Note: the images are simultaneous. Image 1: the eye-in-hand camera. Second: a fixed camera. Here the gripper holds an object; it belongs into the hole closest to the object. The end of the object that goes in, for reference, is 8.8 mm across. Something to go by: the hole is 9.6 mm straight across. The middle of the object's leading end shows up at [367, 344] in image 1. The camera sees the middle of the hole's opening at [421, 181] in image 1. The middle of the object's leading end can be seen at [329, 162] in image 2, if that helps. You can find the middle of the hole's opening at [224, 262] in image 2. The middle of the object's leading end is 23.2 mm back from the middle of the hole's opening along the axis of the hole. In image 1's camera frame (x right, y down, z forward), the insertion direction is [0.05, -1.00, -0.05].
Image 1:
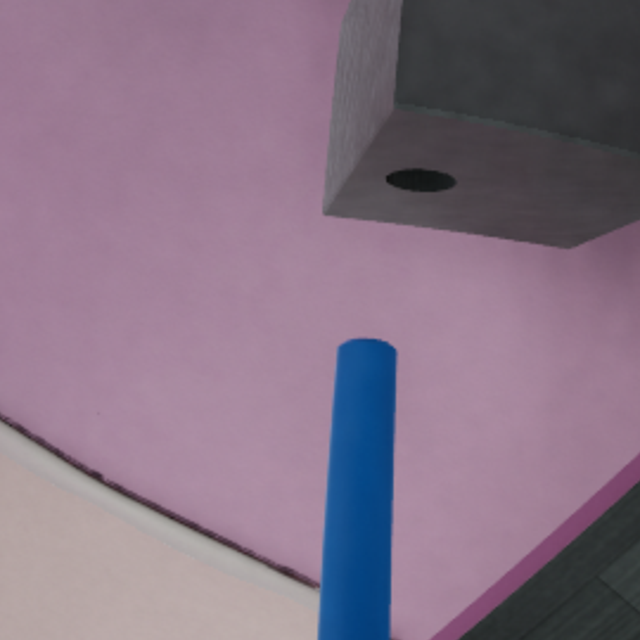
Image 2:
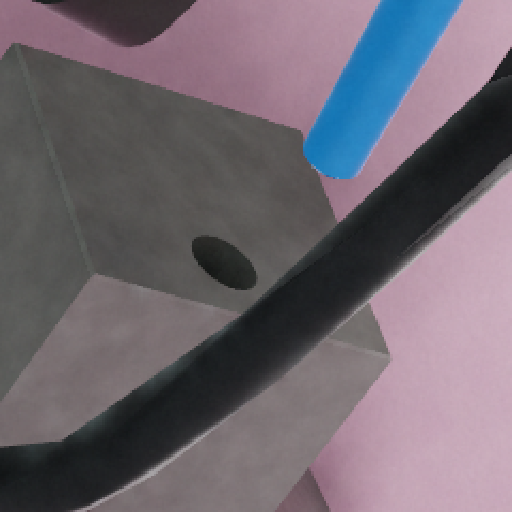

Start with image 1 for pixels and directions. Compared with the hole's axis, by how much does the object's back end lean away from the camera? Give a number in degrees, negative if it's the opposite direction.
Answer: -9
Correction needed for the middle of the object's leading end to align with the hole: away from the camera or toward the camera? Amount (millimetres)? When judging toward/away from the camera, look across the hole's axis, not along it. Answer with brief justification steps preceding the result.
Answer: Image 1: leading end at [367, 344], hole at [421, 181]
Image 2: leading end at [329, 162], hole at [224, 262]
Let g be the gap along the axis, d the offset away from image 1's camera, and s the offset to the right in image 1
s ≈ -5.7 mm
In image 1 it looks 21.2 mm out along the axis: 0.95 g + 0.32 d + 0.01 s = 21.2
In image 2 it looks 3.0 mm across the axis (right is positive): 0.63 d - 0.78 s = 3.0
Solving: g = 23.1 mm, d = -2.3 mm
=> Away, 2.3 mm
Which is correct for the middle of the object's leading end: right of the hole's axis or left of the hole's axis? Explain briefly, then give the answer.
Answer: Leading end at [367, 344], hole at [421, 181]
Gap along the axis ≈ 23.2 mm
Pushed straight in, it lands at [379, 173]
Its miss has a component of 42.5 px left
Scale that way ≈ 7.46 px/mm
Offset = 42.5 / 7.46 = 5.7 mm
=> Left
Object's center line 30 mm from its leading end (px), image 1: [355, 580]
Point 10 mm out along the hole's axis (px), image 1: [416, 251]
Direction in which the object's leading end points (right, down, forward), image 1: [0.04, -0.99, 0.10]
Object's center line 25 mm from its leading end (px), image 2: [415, 11]
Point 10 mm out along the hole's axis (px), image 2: [265, 206]
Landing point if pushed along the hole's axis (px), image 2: [230, 293]
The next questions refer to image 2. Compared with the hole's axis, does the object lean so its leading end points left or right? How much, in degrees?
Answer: Right, 6°
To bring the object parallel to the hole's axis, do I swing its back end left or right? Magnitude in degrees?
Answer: Right, 6°
